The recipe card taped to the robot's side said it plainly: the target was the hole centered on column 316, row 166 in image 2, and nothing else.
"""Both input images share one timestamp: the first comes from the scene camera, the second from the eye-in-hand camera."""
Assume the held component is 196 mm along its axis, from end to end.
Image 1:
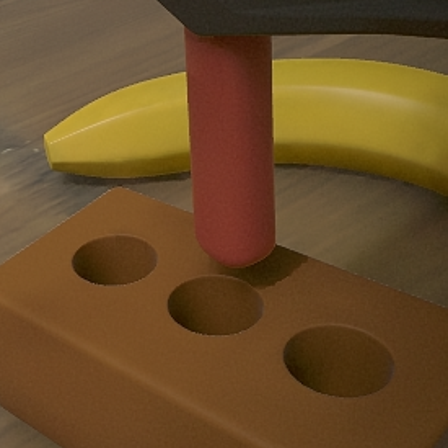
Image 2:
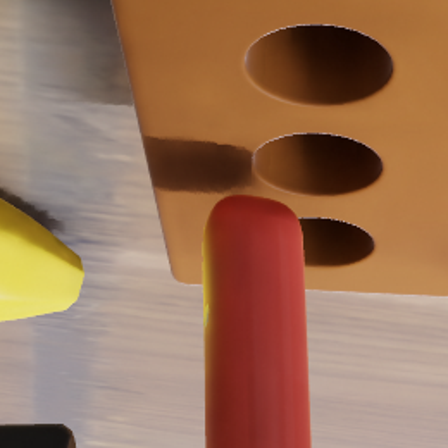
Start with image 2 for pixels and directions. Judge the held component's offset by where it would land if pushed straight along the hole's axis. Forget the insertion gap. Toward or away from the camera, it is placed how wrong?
Too far away from the camera

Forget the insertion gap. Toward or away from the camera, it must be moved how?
Toward the camera

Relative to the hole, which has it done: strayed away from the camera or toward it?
away

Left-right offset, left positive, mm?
9.8 mm

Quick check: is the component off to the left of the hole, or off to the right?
It's off to the left.
